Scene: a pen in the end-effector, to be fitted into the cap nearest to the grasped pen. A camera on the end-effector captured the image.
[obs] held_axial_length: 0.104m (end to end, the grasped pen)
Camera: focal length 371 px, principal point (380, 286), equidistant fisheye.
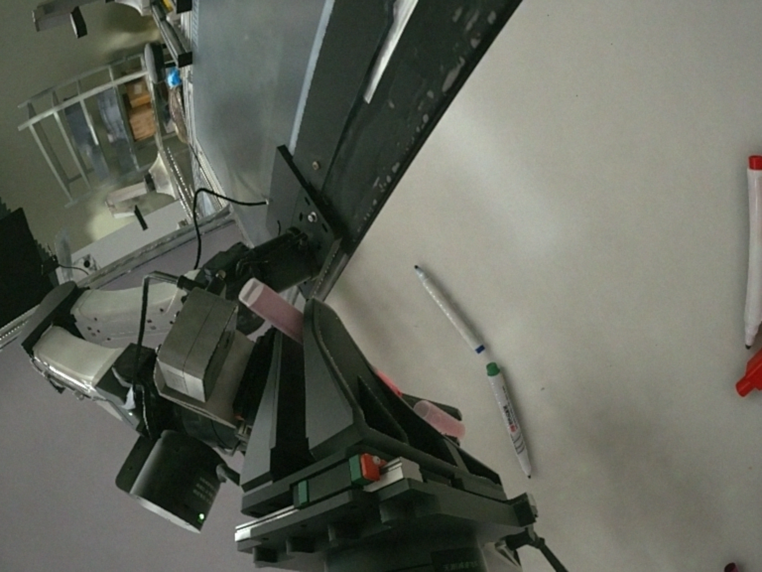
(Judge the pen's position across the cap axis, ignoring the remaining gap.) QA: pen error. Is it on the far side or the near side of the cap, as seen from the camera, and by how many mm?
Far side, 5.9 mm
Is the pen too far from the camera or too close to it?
Too far from the camera, by 5.9 mm.
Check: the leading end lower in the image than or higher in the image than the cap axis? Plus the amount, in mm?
0.2 mm higher
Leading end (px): (400, 396)
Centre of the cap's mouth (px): (421, 410)
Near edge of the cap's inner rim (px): (427, 413)
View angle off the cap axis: 42.4°
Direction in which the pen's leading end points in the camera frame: [0.64, 0.58, 0.51]
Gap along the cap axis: 14.1 mm
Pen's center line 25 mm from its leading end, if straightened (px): (371, 377)
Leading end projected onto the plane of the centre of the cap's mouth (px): (415, 405)
